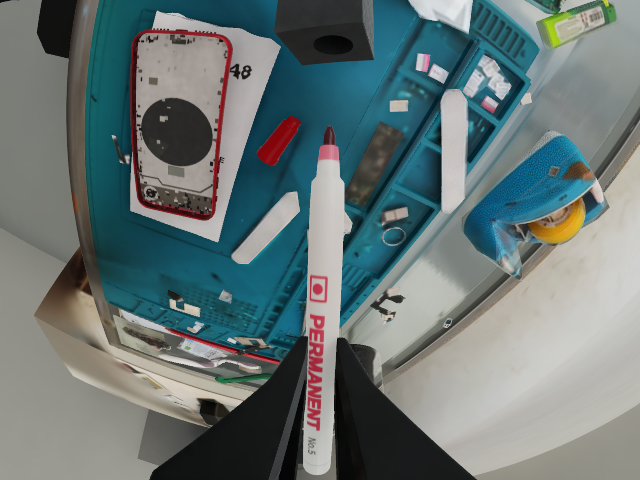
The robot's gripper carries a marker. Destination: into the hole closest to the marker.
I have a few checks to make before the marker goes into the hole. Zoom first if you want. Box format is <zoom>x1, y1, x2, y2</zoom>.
<zoom>200, 0, 470, 270</zoom>
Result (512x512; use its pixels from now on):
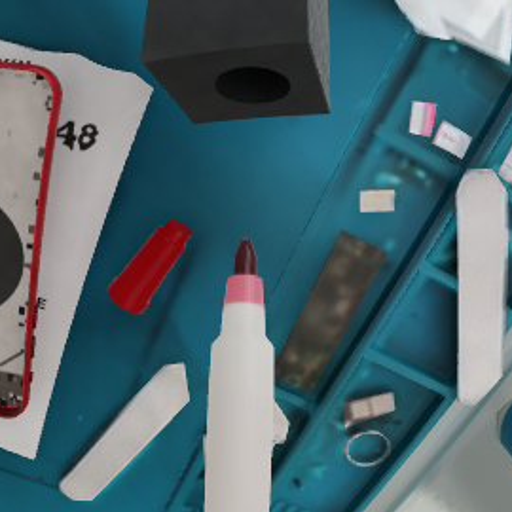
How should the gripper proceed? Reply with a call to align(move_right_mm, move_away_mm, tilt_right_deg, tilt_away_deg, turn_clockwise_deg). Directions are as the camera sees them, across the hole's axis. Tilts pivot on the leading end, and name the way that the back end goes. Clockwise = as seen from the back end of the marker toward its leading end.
align(0.2, 0.2, 0, 5, 0)
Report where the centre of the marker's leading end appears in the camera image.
(246, 238)
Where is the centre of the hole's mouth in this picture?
(252, 86)
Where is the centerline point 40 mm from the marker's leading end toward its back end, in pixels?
(239, 443)
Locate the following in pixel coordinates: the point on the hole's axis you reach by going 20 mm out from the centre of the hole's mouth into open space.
(249, 169)
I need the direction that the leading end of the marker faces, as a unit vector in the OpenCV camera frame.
[0.04, -1.00, -0.02]
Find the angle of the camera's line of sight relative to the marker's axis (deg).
69.7°
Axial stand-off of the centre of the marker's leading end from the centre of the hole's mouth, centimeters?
3.5 cm
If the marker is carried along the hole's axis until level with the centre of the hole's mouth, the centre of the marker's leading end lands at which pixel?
(251, 85)
